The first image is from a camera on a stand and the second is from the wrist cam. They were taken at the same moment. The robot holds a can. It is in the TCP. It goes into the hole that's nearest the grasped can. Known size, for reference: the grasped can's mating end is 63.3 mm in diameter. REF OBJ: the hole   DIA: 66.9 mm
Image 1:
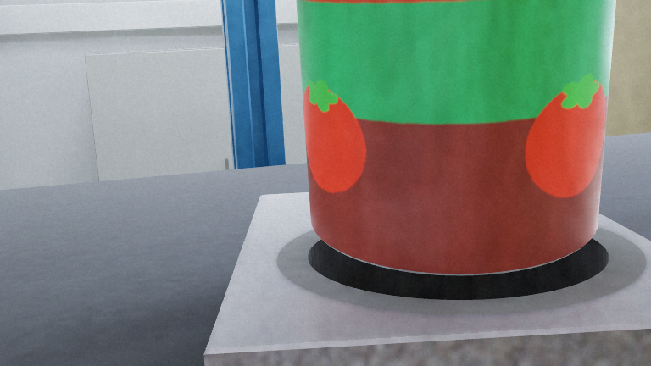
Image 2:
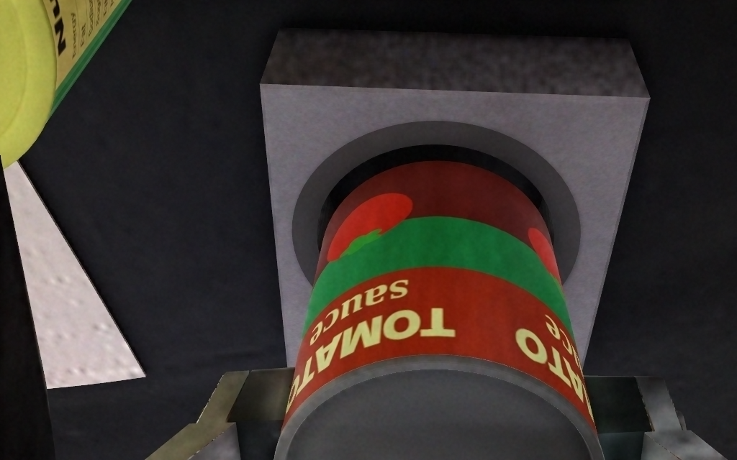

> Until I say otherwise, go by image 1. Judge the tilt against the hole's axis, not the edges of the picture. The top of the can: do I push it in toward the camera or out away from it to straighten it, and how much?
Out away from the camera, 8.5 degrees
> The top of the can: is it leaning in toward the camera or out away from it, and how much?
In toward the camera, 8.5 degrees
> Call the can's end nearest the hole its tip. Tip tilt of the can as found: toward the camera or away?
As found, the tip is tilted 8.5° away from the camera.
